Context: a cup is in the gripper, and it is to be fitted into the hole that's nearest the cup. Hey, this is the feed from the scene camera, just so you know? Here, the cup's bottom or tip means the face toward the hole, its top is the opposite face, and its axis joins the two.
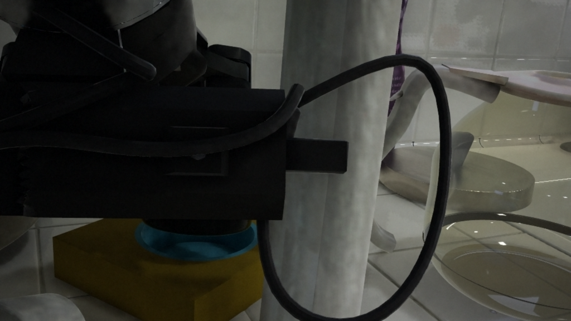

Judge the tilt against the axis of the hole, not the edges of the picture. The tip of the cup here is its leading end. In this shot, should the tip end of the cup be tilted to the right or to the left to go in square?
It should be tilted to the right.
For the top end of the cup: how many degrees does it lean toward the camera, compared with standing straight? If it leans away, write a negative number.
-11°
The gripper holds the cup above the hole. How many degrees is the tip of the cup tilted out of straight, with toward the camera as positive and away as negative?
+11°
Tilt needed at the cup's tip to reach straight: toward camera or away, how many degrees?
Away, 11°
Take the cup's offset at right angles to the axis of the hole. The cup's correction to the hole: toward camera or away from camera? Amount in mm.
Away from camera, 13.4 mm.
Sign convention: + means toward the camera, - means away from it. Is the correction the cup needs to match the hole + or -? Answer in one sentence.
The correction is -.
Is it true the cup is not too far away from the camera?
Yes
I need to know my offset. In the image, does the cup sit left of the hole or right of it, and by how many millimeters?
Left of it, 1.5 mm
